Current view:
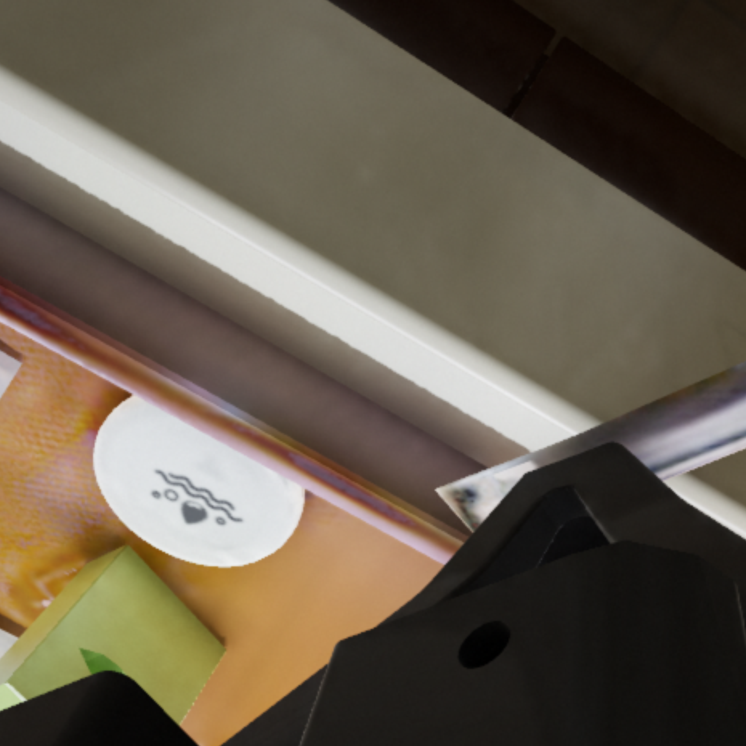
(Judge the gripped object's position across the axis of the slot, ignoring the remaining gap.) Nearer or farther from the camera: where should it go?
farther

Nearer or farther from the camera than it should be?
nearer

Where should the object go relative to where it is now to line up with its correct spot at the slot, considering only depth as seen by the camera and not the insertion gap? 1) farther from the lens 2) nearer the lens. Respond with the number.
1

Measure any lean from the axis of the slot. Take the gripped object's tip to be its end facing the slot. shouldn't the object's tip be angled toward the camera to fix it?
no
